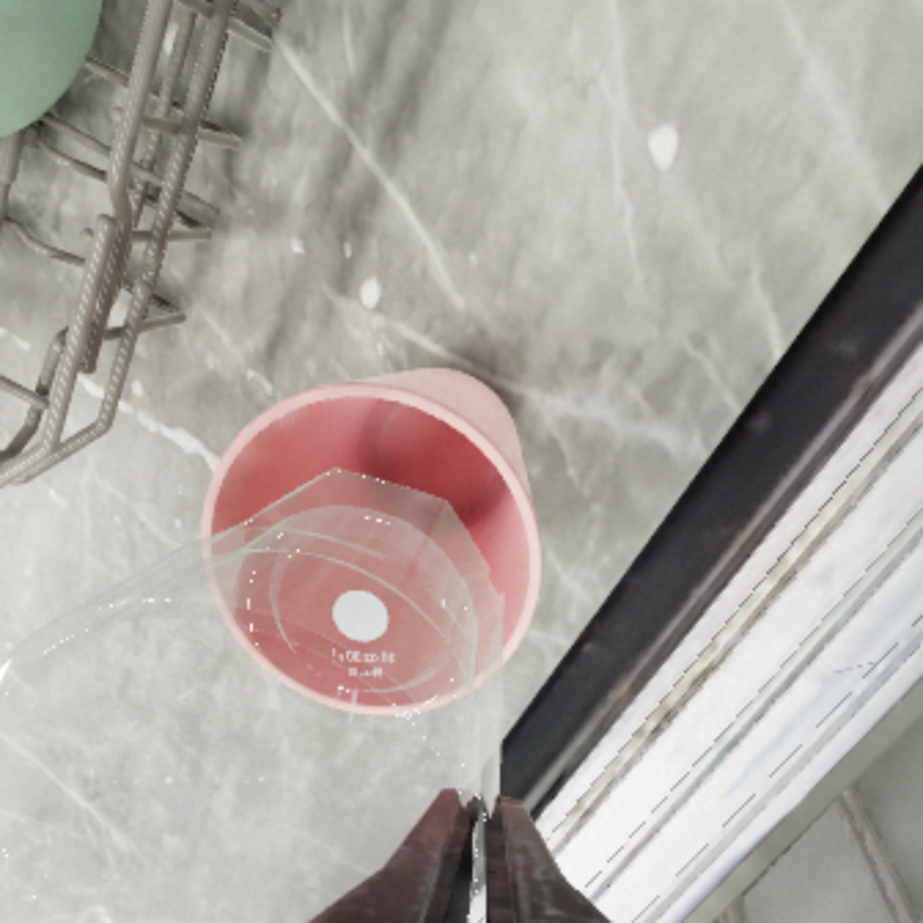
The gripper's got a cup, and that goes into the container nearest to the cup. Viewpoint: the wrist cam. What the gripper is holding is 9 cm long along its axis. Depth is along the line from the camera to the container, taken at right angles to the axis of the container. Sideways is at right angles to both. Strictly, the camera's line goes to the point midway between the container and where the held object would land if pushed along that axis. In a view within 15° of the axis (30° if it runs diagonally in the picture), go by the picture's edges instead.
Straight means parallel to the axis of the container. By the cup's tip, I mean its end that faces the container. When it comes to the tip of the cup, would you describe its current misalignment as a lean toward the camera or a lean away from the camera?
Toward
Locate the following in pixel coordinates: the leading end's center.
[367, 605]
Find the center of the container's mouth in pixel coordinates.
[369, 564]
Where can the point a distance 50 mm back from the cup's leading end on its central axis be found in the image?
[303, 713]
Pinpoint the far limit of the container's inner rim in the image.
[298, 684]
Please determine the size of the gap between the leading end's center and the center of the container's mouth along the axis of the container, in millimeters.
21 mm
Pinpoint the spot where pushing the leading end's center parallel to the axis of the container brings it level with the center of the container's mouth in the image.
[384, 574]
